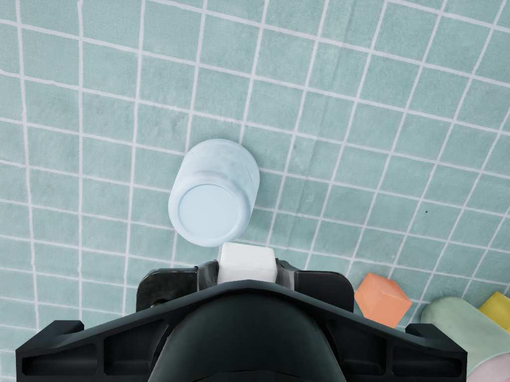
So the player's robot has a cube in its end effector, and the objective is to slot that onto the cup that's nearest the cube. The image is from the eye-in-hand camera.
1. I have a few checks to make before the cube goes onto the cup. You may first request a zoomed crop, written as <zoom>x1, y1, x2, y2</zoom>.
<zoom>120, 70, 350, 300</zoom>
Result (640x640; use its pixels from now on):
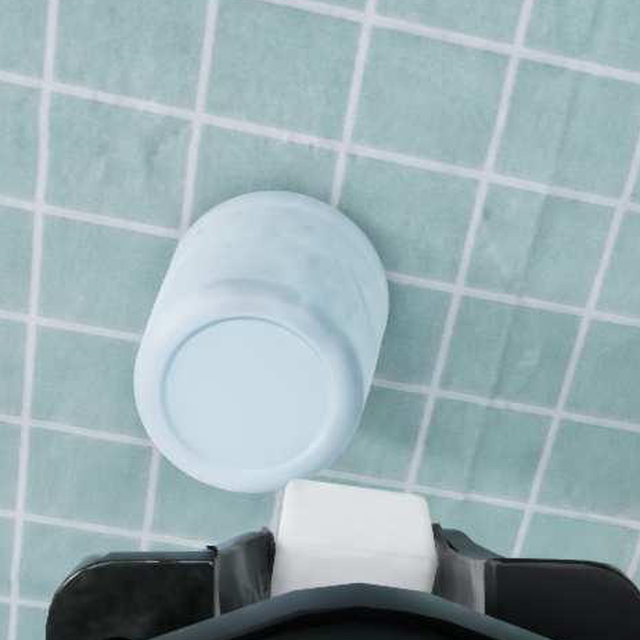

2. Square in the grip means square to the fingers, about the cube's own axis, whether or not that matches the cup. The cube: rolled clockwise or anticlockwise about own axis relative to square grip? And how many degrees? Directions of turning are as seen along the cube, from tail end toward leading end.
8 deg clockwise

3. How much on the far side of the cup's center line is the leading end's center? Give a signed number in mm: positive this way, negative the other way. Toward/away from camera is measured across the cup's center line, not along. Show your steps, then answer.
Leading end at (347, 544), cup at (248, 397)
Gap along the axis ≈ 14.8 mm
Pushed straight on, it lands at (347, 511)
Its miss has a component of 101.3 px further from the camera
Scale that way ≈ 3.55 px/mm
Offset = 101.3 / 3.55 = 28.5 mm
So: +28.5

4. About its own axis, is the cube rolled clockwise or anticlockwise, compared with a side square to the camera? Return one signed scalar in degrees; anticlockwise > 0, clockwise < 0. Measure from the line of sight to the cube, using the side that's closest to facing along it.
-9

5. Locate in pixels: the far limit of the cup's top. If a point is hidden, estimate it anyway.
(237, 493)

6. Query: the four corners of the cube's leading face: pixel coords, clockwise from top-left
(289, 474), (427, 493), (401, 610), (270, 594)

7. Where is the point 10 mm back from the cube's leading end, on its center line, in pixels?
(347, 570)

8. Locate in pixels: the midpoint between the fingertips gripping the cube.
(346, 580)

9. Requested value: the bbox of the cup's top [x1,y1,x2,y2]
[136, 290, 357, 494]

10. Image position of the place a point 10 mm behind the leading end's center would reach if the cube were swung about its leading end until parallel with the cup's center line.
(347, 569)
